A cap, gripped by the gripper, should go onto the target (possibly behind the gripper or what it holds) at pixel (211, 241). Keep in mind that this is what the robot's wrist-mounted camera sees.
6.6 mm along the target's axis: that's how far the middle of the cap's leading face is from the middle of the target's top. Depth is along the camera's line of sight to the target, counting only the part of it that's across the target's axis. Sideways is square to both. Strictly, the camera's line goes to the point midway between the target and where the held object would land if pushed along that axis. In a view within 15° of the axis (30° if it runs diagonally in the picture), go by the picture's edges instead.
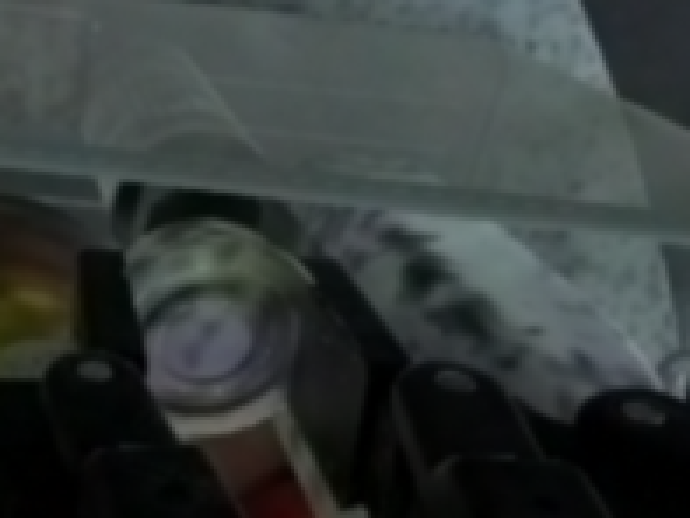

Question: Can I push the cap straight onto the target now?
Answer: Not yet. Swing the cap's rear end 5 degrees right and 6 degrees closer to the camera, pivoting on its leading end. Shift the cap 6.1 mm right and 4.2 mm closer to the camera. Then guide it straight on.
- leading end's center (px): x=193, y=296
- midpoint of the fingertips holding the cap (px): x=195, y=307
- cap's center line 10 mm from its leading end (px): x=203, y=333
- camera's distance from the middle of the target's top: 18.1 cm
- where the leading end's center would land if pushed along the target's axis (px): x=186, y=278
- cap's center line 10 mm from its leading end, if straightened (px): x=206, y=325
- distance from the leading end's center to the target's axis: 7.4 mm
